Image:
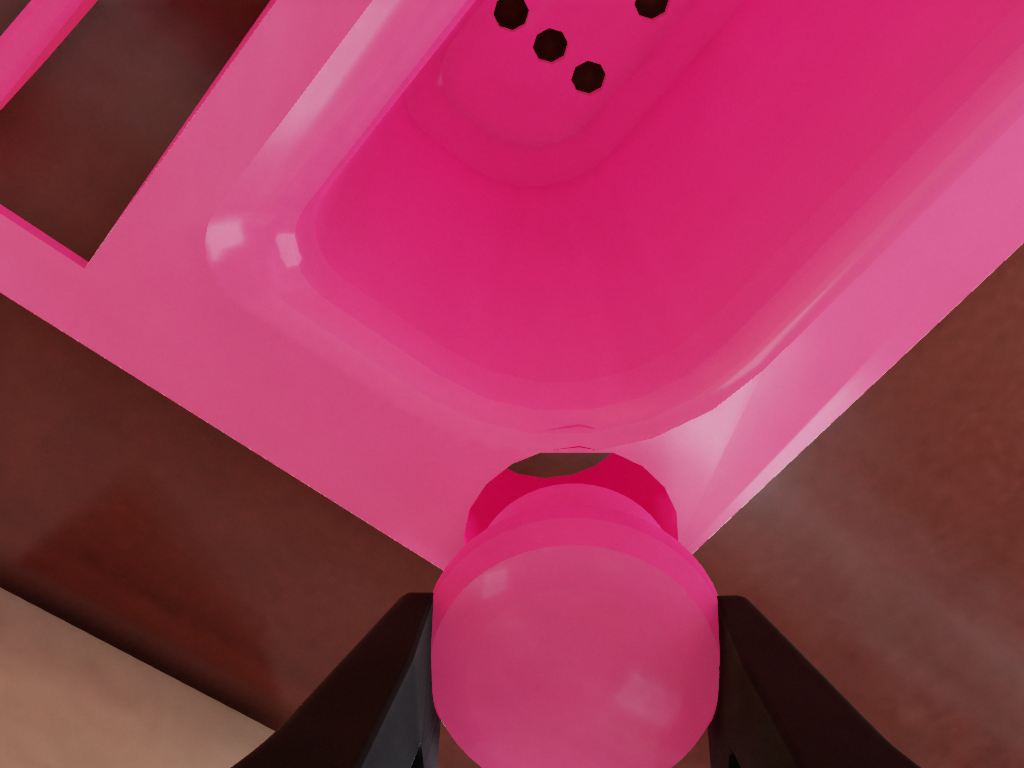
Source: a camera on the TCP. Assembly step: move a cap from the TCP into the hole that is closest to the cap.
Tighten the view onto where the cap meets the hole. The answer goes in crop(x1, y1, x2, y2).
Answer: crop(370, 348, 790, 768)
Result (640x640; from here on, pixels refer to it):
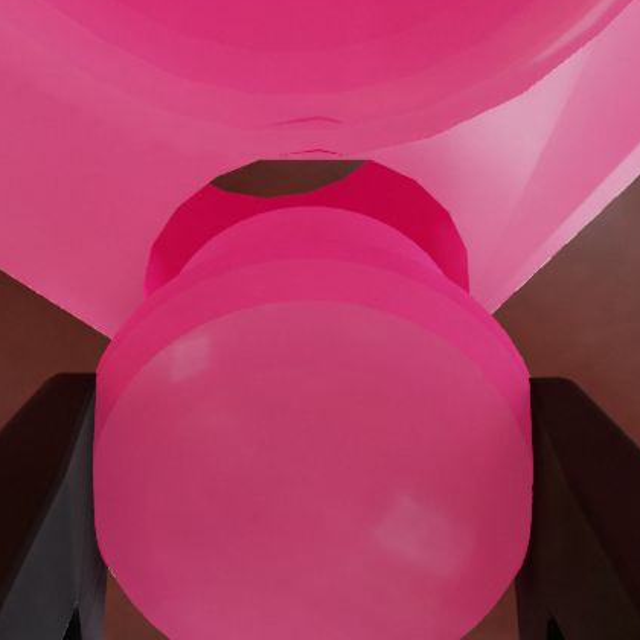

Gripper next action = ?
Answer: Tilt the cap's rear end 4° to the right and 10° away from the viewer, pivoting on its leading end. Move the cap 2 mm toward the viewer. Then push it straight in.

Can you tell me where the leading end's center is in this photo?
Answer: [311, 347]

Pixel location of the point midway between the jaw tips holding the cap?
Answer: [310, 450]

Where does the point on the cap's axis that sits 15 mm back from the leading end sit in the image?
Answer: [311, 457]

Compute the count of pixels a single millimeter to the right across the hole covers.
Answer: 13.6

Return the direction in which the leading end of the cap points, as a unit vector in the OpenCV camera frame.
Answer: [0.05, -0.31, 0.95]

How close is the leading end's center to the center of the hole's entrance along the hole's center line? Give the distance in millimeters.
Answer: 5 mm

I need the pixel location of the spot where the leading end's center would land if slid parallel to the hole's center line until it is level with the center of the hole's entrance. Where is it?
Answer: [304, 307]
